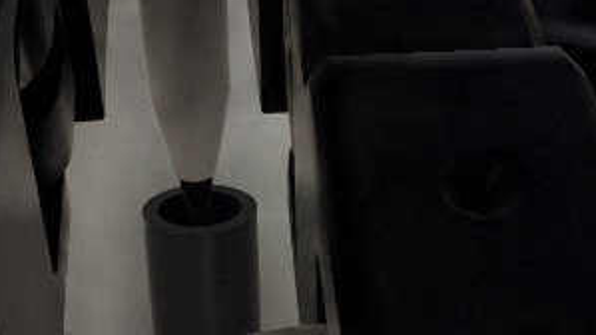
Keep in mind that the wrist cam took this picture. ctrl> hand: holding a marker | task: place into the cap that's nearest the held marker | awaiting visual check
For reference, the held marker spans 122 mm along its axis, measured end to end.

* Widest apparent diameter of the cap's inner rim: 83 px
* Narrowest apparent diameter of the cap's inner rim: 36 px

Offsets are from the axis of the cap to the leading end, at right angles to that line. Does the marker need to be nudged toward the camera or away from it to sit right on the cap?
Away from it

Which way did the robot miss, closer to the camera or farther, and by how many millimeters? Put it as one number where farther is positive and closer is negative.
-9.7 mm
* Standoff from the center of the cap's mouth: 3.0 mm

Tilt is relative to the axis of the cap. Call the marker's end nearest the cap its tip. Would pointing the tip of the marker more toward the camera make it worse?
No
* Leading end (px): (199, 221)
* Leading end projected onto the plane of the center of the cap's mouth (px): (200, 247)
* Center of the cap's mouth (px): (199, 208)
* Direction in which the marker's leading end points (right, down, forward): [0.07, 0.88, 0.46]
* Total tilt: 15 degrees
